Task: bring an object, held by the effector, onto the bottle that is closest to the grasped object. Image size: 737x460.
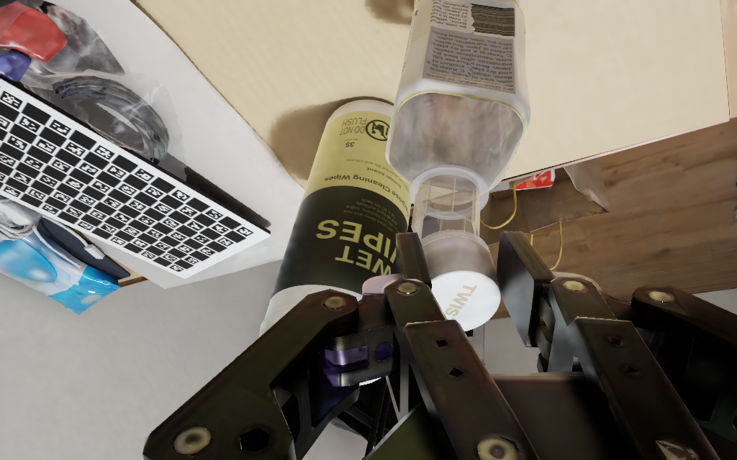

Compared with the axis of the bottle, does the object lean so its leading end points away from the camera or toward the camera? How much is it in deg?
16° away

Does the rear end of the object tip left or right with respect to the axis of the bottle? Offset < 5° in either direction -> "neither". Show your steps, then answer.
Leading end at (447,263)
20 mm back along its center line: (457,300)
If it were straight, that would be at (443,310)
The difference has a component of 12.3 px right
At about 2.94 px/mm, that's 12.3 / 2.94 = 4.2 mm
Its rear end leans asin(4.2 / 20) = 12° that way, so its leading end points left
Answer: right

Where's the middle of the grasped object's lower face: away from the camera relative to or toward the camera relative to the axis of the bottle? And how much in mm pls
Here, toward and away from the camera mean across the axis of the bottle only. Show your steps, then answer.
Leading end at (447,263), bottle at (445,232)
Gap along the axis ≈ 14.3 mm
Pushed straight on, it lands at (449,234)
Its miss has a component of 1.1 px away from the camera
Scale that way ≈ 1.59 px/mm
Offset = 1.1 / 1.59 = 0.7 mm
Answer: 0.7 mm away
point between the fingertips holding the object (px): (456,258)
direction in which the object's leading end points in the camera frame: [-0.04, -0.57, 0.82]
